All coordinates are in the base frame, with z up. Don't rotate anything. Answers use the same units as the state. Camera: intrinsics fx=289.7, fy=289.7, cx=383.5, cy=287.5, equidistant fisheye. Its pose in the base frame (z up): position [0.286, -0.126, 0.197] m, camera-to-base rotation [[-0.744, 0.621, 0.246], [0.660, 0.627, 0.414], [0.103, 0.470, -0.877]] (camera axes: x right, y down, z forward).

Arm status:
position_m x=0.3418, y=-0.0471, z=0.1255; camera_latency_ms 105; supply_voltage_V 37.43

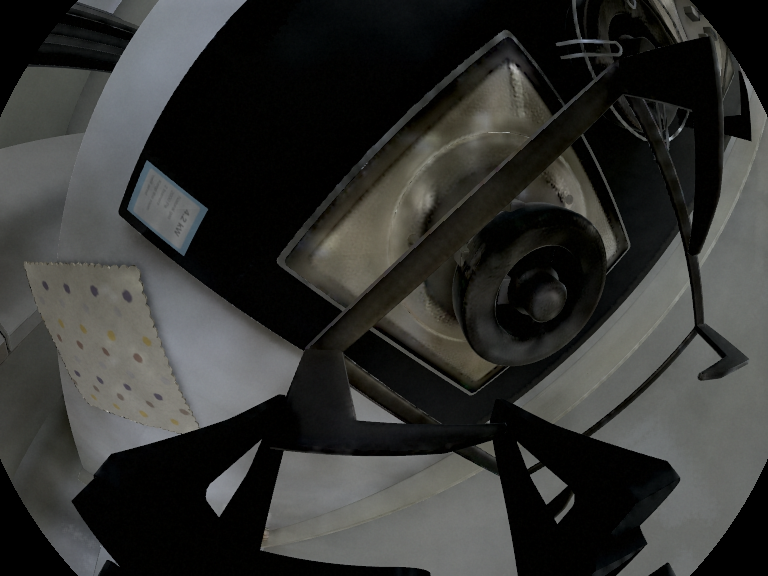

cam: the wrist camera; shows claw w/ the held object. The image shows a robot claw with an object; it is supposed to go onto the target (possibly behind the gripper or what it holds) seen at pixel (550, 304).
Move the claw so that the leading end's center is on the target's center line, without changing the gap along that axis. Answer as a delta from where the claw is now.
x=-0.0016, y=-0.0003, z=0.0000
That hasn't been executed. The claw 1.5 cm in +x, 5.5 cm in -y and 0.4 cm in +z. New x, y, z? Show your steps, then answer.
Now at x=0.3418, y=-0.0471, z=0.1255
Move by x=0.0150, y=-0.0550, z=0.0040
x: 0.3418 + 0.0150 = 0.3568
y: -0.0471 - 0.0550 = -0.1021
z: 0.1255 + 0.0040 = 0.1295
=> x=0.3568, y=-0.1021, z=0.1295
